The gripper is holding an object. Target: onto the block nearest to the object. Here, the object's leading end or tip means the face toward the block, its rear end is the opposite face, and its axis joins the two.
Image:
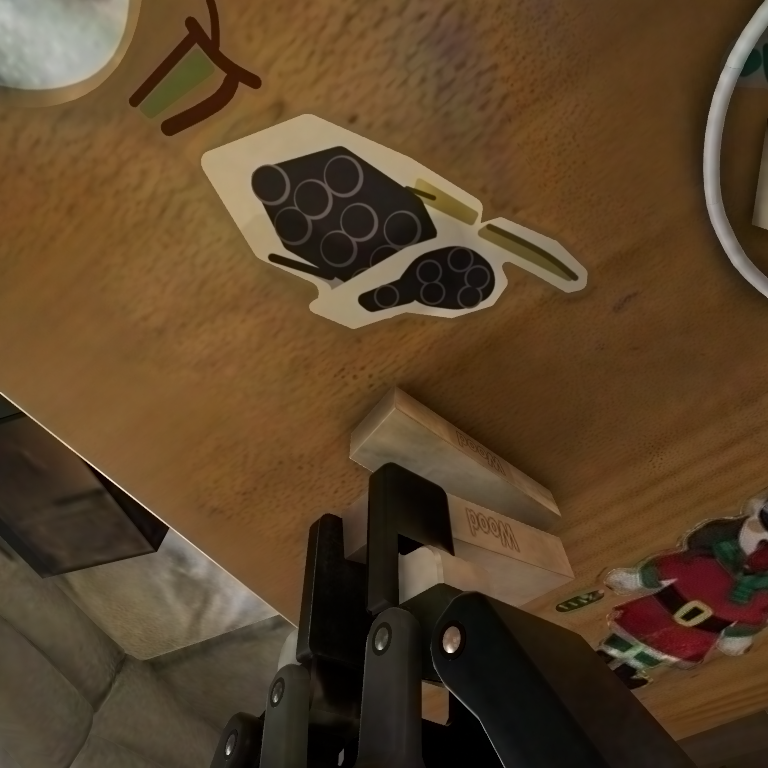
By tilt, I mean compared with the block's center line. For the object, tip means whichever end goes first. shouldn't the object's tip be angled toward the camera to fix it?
no

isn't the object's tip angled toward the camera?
yes

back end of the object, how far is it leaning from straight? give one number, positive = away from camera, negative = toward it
+17.7°

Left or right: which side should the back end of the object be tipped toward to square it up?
Left

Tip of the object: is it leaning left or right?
Left.

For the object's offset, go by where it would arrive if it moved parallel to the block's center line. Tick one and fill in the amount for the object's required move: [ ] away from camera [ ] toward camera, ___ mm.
Toward camera, 3 mm

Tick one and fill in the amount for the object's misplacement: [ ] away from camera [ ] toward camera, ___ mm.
Away from camera, 3 mm

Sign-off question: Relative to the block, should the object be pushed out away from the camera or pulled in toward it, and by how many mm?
In toward the camera, 3 mm

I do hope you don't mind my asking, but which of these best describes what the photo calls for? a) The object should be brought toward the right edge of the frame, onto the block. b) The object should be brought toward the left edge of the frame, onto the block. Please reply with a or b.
a
